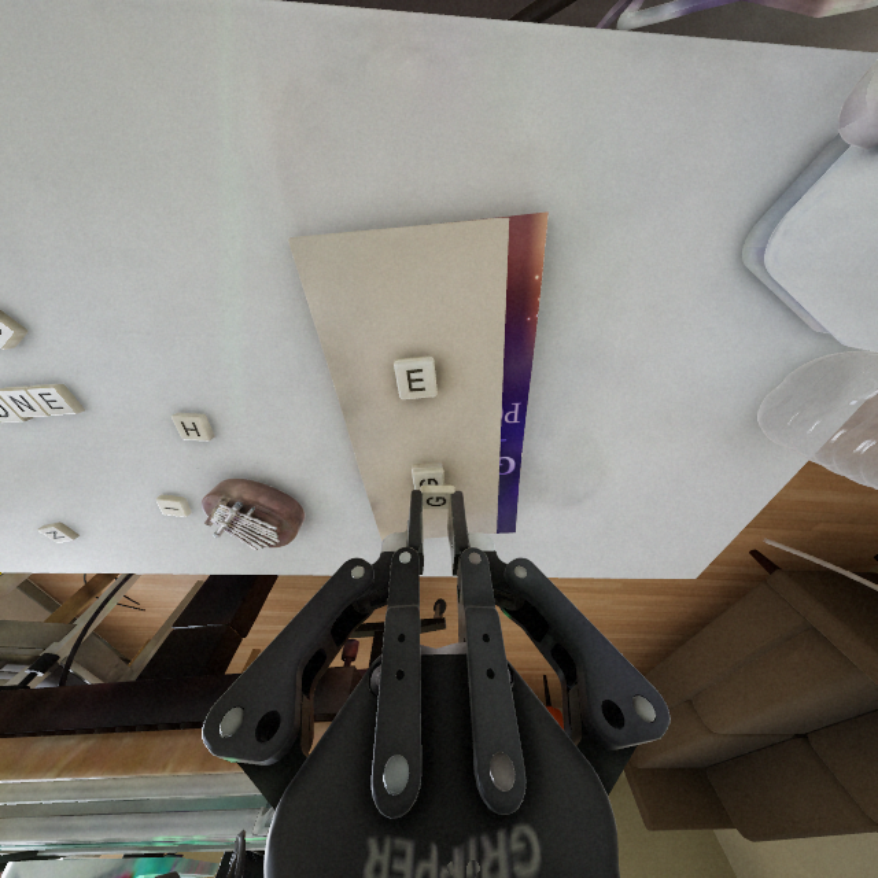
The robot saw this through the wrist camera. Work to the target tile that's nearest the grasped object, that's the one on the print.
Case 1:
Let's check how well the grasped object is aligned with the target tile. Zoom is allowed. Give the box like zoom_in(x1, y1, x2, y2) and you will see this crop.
zoom_in(370, 410, 510, 550)
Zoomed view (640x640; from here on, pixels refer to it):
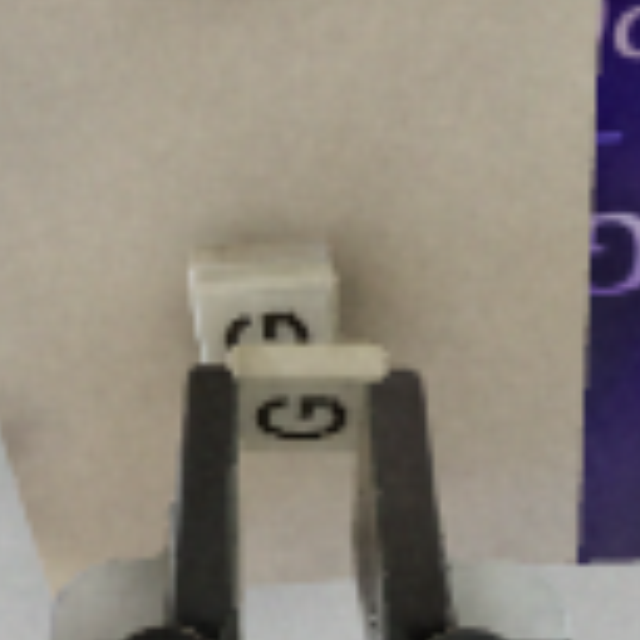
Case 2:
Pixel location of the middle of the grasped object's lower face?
[304, 384]
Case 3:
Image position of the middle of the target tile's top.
[269, 344]
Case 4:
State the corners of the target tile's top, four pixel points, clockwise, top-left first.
[188, 294], [335, 284], [344, 392], [207, 401]
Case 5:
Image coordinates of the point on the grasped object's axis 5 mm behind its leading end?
[305, 418]
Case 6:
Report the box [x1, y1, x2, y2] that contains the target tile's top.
[188, 284, 344, 401]
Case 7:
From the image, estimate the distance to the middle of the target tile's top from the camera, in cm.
17.0 cm
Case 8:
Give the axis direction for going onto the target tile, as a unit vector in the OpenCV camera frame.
[-0.02, -0.53, 0.85]
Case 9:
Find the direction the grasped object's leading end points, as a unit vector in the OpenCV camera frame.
[-0.02, -0.73, 0.68]
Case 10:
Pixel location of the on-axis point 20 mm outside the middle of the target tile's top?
[266, 455]
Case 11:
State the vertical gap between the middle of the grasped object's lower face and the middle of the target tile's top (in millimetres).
9.8 mm
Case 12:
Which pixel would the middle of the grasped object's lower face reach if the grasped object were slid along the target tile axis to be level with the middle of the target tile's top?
[303, 333]
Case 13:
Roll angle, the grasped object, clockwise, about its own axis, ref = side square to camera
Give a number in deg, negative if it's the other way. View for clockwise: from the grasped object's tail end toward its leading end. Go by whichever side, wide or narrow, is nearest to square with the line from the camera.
4
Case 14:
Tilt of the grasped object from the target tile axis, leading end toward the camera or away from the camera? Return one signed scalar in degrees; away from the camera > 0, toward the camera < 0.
-15
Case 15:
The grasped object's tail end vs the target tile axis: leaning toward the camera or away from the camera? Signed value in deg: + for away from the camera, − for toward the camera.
15
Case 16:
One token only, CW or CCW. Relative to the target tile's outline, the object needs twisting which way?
CCW
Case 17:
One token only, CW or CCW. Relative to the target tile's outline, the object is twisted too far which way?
CW
